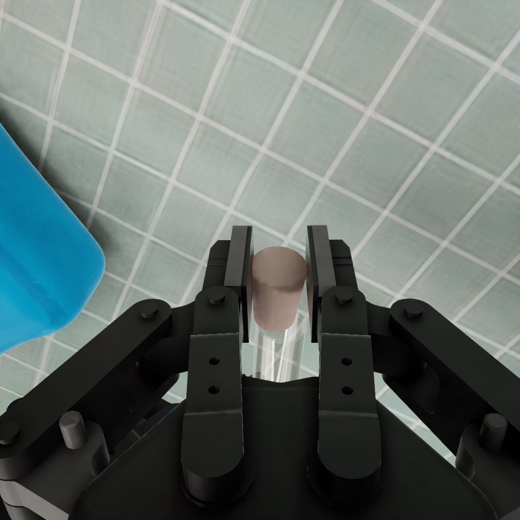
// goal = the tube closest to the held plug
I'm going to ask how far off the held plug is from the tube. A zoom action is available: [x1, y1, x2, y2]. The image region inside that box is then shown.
[190, 220, 330, 360]
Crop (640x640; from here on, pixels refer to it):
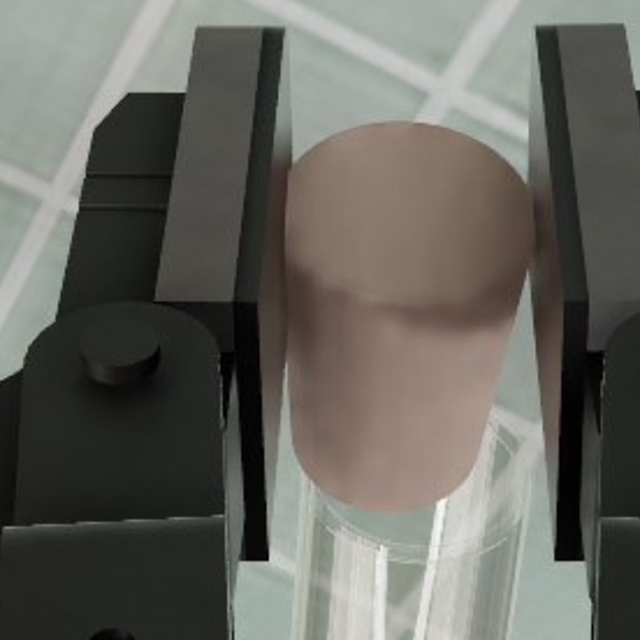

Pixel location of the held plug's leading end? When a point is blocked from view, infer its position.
(385, 441)

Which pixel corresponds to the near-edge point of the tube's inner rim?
(410, 543)

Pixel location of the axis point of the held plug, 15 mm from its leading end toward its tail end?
(396, 319)

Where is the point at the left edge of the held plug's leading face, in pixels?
(290, 431)

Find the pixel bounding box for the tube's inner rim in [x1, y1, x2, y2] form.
[315, 397, 519, 543]

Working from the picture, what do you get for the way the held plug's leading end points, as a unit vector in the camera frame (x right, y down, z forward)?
[-0.04, 0.70, 0.71]

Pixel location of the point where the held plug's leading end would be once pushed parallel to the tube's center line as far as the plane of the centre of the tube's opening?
(383, 462)

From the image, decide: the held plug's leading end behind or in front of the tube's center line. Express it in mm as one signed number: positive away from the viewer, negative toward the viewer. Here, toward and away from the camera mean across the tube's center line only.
0.3

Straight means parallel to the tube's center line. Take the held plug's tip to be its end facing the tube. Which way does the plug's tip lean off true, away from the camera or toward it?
Away

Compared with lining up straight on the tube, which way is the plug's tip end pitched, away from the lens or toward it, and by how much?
Away from the lens, 7°
